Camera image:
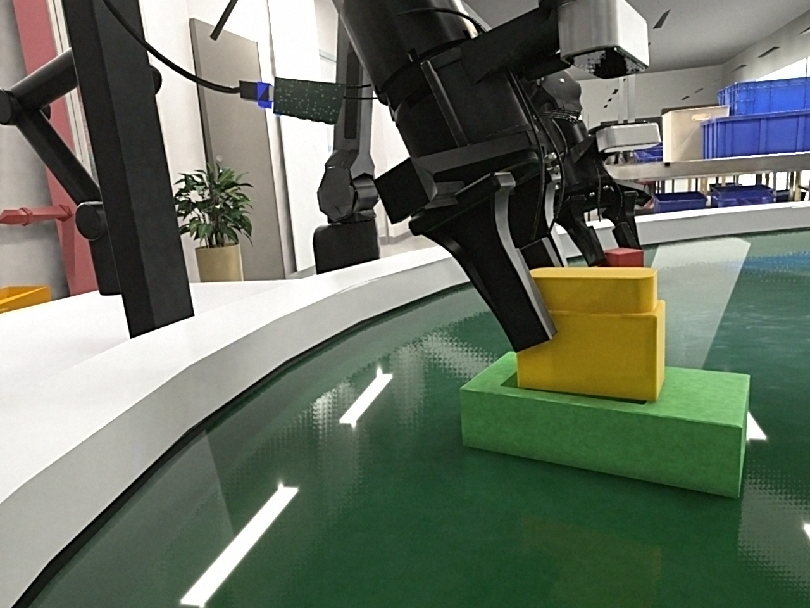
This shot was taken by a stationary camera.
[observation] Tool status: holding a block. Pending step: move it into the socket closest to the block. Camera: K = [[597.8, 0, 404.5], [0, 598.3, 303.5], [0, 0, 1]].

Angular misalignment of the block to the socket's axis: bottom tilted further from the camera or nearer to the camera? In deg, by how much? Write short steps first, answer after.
If it were straight, the block would be seen about 70° from end-on
It's seen about 70° from end-on
Its back end leans 70 - 70 = 0°
So: 0°
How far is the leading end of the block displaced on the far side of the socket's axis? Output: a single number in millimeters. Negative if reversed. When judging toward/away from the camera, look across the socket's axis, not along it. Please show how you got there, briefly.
Bottom at (590, 382), socket at (578, 382)
Gap along the axis ≈ 0.5 mm
Pushed straight in, it lands at (590, 383)
Its miss has a component of 1.2 px nearer to the camera
Scale that way ≈ 0.71 px/mm
Offset = 1.2 / 0.71 = 1.7 mm
So: -1.7
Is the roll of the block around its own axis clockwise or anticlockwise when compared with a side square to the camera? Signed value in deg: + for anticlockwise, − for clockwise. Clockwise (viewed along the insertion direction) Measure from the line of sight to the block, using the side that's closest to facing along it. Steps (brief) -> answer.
Across its bottom, its midline runs from (526, 376) to (660, 389)
Square to the camera, that would run from (524, 381) to (660, 384)
So it's rolled about 13° clockwise
So: -13
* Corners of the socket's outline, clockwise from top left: (499, 385), (525, 364), (658, 378), (644, 405)
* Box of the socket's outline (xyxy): [499, 364, 658, 405]
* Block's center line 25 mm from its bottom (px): (589, 333)
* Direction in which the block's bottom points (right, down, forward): [0.08, 0.97, 0.21]
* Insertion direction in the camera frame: [0.07, 0.97, 0.21]
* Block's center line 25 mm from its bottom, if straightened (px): (589, 333)
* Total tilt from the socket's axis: 1°
